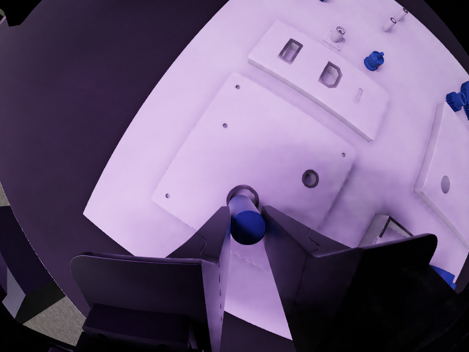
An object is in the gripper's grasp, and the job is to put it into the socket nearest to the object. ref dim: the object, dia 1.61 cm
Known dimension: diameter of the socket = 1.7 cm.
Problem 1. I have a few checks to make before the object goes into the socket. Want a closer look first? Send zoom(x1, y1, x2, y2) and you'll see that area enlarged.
zoom(190, 140, 290, 240)
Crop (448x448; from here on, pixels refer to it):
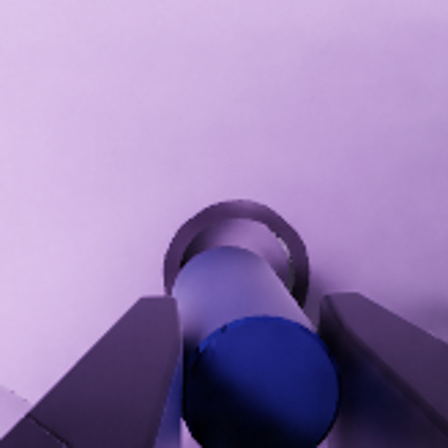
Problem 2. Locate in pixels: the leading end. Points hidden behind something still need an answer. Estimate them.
(226,300)
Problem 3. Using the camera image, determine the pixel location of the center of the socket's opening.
(236,276)
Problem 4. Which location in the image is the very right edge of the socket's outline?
(294,276)
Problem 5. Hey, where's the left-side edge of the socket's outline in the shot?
(178,276)
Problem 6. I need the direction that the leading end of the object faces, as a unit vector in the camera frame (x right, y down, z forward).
[-0.05, -0.05, 1.00]
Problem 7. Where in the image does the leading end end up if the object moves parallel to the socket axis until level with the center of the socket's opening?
(226,298)
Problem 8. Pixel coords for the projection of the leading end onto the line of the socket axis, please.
(237,277)
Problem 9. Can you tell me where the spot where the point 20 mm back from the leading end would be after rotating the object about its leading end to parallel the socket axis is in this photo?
(232,315)
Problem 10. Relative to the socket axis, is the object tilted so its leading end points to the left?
Yes
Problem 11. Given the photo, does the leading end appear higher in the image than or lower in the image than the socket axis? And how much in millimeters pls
3.3 mm lower
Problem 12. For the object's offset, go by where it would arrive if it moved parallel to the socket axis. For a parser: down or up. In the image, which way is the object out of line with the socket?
down
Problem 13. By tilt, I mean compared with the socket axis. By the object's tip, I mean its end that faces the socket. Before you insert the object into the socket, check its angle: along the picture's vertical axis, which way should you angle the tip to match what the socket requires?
Down
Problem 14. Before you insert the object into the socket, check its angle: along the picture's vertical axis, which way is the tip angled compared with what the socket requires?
Up
